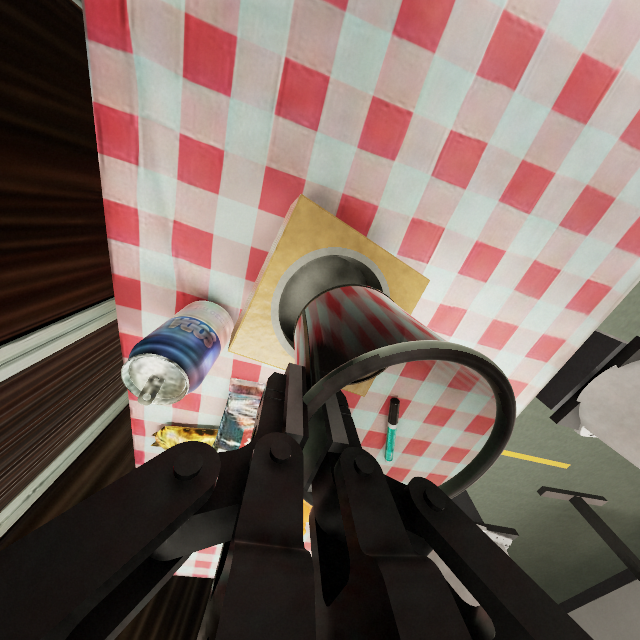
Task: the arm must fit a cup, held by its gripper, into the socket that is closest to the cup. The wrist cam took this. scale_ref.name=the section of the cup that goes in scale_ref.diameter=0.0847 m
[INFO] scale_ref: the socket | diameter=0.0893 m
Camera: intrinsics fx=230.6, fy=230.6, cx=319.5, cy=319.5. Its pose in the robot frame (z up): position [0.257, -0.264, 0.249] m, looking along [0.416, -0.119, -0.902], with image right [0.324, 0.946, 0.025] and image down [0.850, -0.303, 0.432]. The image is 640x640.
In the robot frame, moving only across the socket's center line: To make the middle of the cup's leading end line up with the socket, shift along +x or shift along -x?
-x

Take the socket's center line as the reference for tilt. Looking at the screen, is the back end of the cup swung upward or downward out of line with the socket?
downward

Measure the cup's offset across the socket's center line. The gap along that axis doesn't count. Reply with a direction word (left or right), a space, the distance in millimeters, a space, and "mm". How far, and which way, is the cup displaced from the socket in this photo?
right 6.1 mm

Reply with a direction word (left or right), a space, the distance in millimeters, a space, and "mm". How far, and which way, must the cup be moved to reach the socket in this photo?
left 6.1 mm

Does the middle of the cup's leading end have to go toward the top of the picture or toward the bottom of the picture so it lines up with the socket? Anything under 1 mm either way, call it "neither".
up

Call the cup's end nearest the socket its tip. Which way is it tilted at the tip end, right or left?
right

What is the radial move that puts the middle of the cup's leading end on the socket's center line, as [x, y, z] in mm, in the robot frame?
[-17.4, -0.2, -1.1]

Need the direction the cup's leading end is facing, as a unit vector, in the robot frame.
[0.02, -0.09, -1.00]

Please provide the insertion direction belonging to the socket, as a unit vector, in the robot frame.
[0.06, -0.30, -0.95]

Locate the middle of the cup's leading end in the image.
(348, 337)

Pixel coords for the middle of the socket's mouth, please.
(334, 312)

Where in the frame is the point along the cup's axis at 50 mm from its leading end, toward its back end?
(368, 377)

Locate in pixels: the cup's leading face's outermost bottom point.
(345, 382)

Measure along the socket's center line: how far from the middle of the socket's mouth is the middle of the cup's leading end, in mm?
15.5 mm

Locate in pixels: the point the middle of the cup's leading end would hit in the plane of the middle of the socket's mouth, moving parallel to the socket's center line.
(341, 330)
